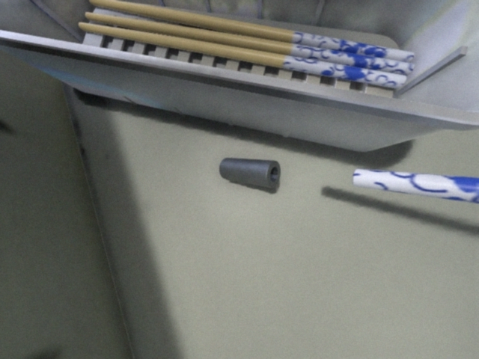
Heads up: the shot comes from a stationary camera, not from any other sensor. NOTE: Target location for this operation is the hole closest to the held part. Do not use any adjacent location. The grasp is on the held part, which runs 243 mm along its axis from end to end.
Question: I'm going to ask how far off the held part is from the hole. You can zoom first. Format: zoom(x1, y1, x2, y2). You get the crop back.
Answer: zoom(240, 30, 470, 260)
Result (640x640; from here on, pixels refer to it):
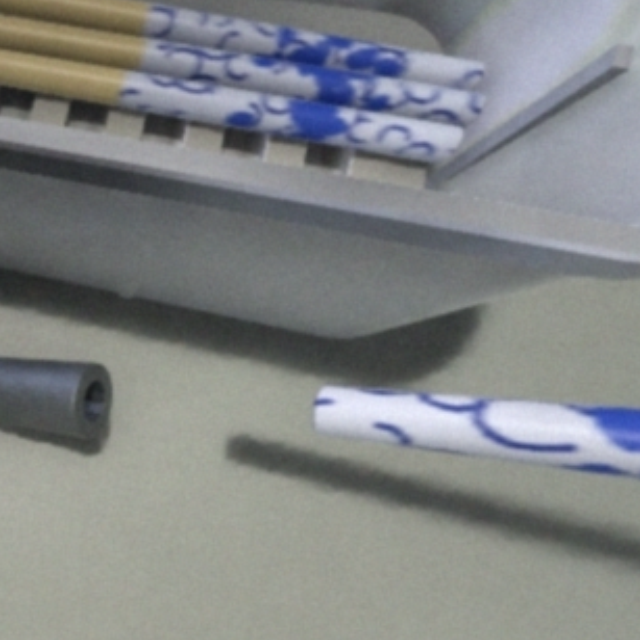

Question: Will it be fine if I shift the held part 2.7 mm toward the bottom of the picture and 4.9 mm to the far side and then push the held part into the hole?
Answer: Not yet. That move goes the wrong way. Move the held part 2.7 mm toward the bottom of the picture and 4.9 mm to the near side. Then guide it straight in.
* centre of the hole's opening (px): (94, 401)
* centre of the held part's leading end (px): (314, 409)
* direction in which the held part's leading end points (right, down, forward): [-0.75, -0.14, 0.65]
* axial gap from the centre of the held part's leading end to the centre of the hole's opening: 32.3 mm
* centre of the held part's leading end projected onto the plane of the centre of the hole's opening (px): (109, 388)
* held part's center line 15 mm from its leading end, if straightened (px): (465, 424)
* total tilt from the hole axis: 0°
